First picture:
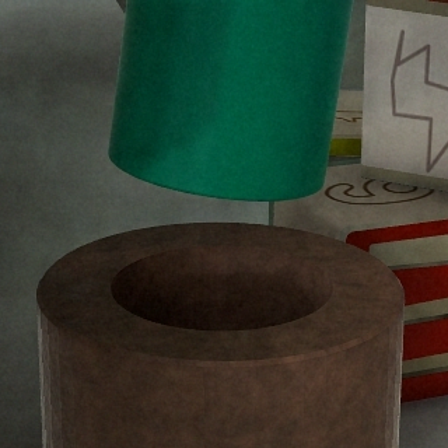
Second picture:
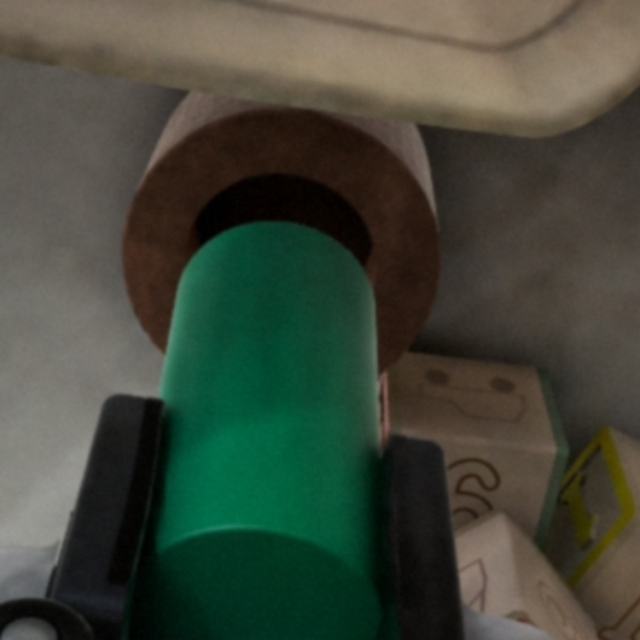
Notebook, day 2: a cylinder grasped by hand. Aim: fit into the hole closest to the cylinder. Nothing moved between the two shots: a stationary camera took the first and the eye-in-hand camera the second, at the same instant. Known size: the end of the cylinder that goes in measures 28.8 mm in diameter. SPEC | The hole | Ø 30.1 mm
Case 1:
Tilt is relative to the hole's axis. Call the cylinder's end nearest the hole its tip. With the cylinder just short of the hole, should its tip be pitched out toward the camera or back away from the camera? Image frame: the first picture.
Back away from the camera
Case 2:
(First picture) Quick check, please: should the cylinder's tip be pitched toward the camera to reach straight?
No
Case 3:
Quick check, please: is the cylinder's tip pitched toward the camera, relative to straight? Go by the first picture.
Yes
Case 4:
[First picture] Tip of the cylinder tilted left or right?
Left
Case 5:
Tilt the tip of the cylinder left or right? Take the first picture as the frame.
Right
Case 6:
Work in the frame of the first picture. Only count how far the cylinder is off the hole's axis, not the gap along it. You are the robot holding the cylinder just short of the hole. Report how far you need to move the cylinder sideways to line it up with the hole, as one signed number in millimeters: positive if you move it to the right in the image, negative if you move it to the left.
+0.8 mm
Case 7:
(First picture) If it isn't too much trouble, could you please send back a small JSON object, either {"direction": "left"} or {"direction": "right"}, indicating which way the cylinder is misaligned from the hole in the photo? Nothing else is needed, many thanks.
{"direction": "left"}
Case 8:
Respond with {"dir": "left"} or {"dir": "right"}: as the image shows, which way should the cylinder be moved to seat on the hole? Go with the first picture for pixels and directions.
{"dir": "right"}
